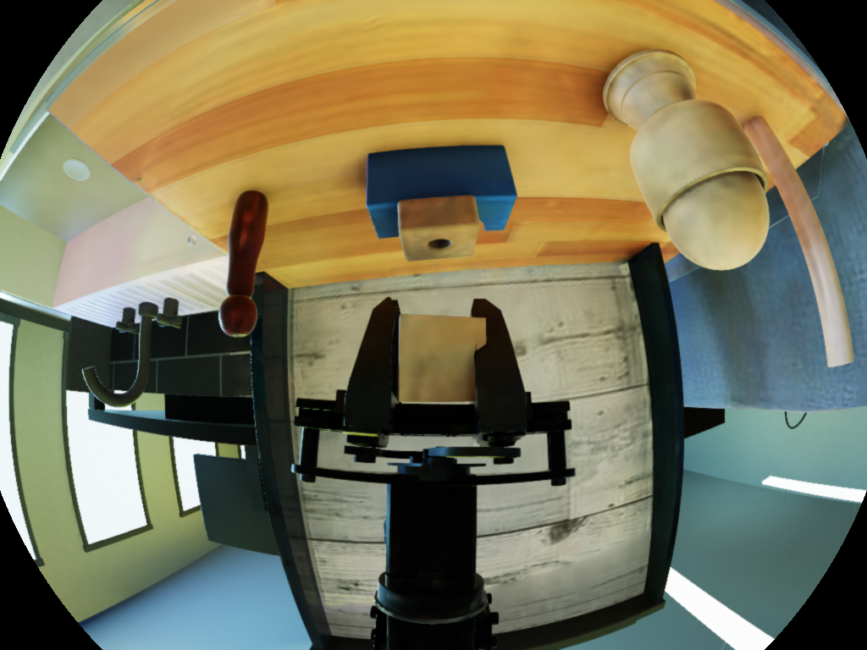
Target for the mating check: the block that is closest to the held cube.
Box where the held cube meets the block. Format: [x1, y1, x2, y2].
[200, 190, 490, 480]
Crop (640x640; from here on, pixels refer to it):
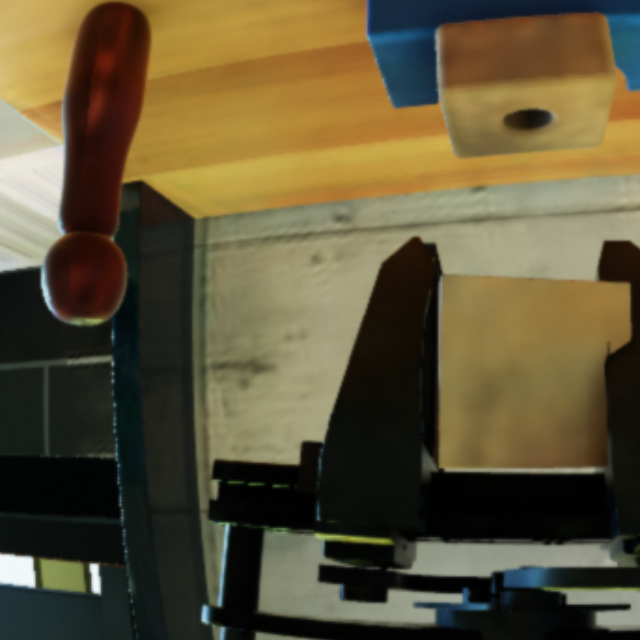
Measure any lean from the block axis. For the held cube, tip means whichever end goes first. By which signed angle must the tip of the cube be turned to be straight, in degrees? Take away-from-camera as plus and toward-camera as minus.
+2°
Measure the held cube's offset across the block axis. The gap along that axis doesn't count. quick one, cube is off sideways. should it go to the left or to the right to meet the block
to the right
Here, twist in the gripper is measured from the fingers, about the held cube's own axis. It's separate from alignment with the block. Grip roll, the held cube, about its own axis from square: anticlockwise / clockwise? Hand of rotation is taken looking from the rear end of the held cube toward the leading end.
clockwise
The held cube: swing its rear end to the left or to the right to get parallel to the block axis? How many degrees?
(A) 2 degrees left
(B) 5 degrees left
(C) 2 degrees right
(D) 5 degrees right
D
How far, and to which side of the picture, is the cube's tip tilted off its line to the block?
5° to the right
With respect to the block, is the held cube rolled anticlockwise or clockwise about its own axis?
clockwise
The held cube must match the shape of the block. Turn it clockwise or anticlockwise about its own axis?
anticlockwise
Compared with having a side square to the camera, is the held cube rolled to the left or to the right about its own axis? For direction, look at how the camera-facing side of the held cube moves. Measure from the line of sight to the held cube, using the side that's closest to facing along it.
right
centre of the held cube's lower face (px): (521, 294)
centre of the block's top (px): (528, 123)
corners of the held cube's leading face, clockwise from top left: (441, 273), (630, 282), (582, 309), (430, 304)
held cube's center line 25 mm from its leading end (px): (520, 440)
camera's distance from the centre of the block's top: 13.0 cm
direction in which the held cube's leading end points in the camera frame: [0.01, -0.99, 0.17]
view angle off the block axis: 64 degrees
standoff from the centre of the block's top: 31.2 mm
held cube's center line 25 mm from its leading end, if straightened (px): (534, 440)
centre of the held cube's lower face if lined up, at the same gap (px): (545, 290)
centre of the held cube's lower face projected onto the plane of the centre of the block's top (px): (506, 129)
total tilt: 6 degrees
